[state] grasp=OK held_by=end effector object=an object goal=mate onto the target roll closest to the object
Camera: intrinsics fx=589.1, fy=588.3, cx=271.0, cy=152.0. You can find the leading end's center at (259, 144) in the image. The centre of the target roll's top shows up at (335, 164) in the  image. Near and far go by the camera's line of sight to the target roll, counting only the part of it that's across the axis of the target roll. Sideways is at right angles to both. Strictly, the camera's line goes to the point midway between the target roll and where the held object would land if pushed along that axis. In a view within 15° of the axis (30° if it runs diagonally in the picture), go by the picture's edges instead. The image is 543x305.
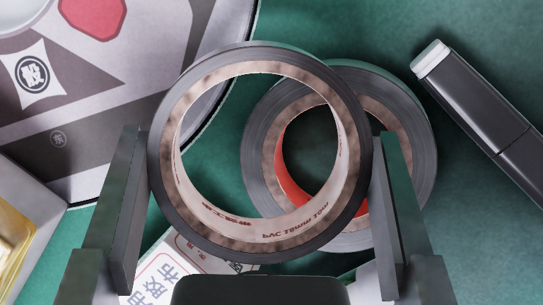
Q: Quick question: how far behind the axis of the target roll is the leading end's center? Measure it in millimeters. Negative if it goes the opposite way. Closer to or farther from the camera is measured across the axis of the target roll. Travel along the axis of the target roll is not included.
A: -2.4
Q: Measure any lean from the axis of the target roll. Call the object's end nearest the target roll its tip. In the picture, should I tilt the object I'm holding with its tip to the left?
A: No
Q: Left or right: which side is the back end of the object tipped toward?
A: Right
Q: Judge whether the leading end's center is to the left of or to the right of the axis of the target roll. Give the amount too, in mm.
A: 23.7 mm left
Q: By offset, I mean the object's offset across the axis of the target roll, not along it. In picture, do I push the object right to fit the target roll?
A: Yes
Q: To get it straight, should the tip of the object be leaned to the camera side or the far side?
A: Lean it 6° to the camera side.
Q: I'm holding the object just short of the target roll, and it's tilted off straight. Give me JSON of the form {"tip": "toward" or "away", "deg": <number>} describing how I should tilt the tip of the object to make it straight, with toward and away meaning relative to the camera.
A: {"tip": "toward", "deg": 6}
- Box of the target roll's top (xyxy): [239, 66, 437, 252]
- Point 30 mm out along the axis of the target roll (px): (328, 197)
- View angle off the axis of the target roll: 18°
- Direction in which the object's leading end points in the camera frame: [-0.04, -0.26, 0.97]
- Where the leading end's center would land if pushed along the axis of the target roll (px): (270, 128)
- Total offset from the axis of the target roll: 23.8 mm
